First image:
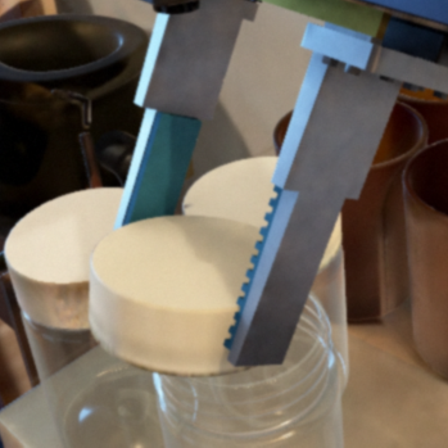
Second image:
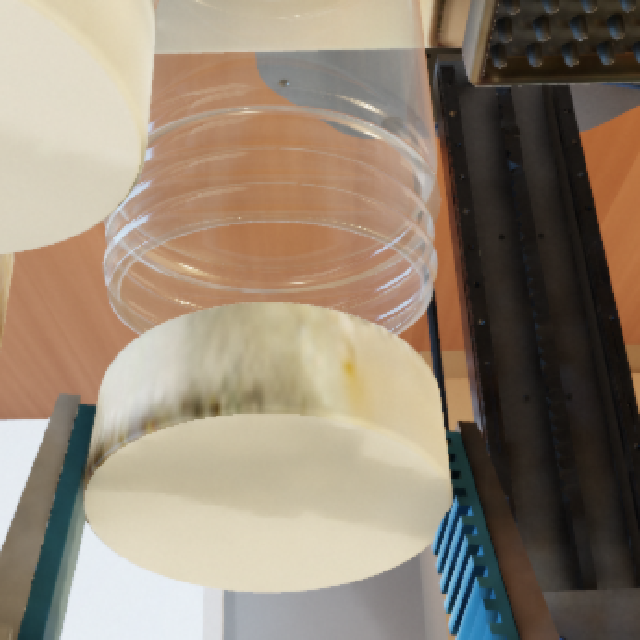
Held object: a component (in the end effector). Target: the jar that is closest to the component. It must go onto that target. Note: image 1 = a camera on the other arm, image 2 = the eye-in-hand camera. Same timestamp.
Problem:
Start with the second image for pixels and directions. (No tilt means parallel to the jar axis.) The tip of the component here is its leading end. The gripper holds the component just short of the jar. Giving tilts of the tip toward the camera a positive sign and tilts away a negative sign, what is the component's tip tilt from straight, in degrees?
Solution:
-14°
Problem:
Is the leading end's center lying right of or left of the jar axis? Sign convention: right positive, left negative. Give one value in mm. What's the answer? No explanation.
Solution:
0
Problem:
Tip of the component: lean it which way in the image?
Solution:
Left
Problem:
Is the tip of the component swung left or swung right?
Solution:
It's swung right.
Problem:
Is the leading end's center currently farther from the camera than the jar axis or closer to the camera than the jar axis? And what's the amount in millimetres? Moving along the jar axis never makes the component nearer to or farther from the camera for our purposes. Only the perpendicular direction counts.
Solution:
Farther, 17 mm
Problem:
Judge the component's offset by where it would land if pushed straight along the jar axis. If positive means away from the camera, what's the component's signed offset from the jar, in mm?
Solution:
+17 mm
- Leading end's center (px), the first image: [192, 318]
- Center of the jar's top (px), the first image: [240, 324]
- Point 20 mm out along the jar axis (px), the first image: [233, 275]
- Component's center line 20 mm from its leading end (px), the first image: [196, 258]
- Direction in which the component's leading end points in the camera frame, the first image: [-0.09, 0.94, 0.32]
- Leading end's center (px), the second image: [271, 412]
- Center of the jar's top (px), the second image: [272, 301]
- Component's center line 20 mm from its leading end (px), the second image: [269, 513]
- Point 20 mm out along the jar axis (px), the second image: [273, 412]
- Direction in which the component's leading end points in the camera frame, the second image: [-0.03, -0.73, 0.68]
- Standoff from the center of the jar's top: 14 mm
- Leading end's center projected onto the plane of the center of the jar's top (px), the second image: [271, 342]
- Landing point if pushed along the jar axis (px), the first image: [198, 352]
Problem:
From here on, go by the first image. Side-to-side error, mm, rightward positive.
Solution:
-14 mm
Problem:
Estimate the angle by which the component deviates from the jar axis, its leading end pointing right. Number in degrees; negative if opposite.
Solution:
-11
